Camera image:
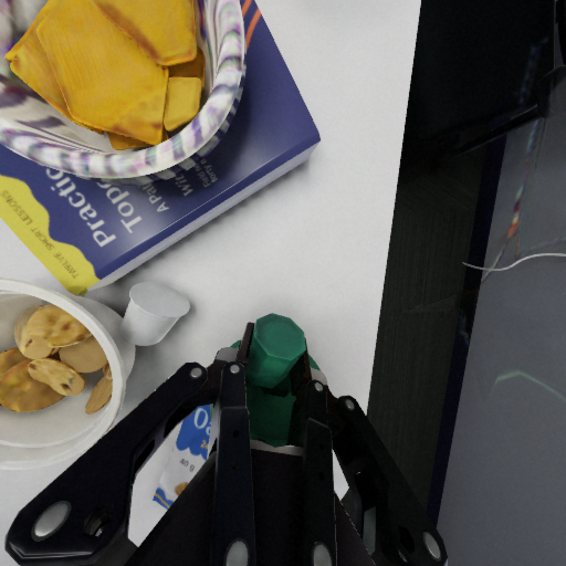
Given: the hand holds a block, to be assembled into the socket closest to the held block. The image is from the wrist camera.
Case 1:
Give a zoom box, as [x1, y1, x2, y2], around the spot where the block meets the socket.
[190, 310, 330, 450]
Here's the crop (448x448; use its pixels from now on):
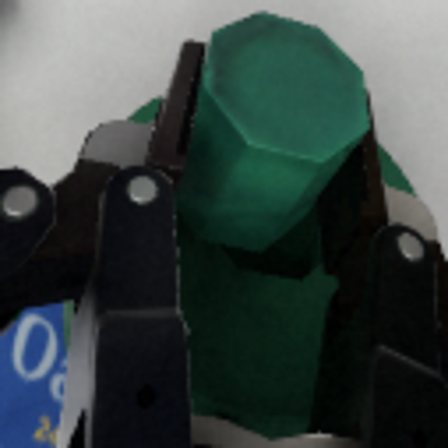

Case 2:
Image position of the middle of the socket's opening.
(270, 204)

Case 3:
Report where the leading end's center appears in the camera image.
(237, 172)

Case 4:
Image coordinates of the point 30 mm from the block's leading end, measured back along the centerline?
(274, 101)

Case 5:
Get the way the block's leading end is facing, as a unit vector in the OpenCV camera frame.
[-0.34, 0.78, 0.53]

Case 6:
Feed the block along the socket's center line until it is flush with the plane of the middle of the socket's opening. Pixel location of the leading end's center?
(227, 199)

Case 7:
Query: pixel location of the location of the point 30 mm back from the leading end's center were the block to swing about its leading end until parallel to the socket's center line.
(269, 85)

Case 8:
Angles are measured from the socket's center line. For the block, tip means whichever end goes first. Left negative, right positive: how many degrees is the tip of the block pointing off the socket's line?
-5°

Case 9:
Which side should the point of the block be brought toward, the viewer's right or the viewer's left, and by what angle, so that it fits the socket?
The viewer's right, 5°

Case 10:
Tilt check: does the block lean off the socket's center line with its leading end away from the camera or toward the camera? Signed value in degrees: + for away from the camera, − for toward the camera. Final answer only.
8

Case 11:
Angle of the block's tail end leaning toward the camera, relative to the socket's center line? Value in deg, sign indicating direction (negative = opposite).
8

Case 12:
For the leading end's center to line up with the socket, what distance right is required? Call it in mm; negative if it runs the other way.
11.2

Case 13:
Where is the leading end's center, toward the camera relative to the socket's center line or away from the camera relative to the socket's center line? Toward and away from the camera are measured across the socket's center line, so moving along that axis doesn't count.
Toward

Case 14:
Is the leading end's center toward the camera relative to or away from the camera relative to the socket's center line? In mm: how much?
Toward, 4.1 mm
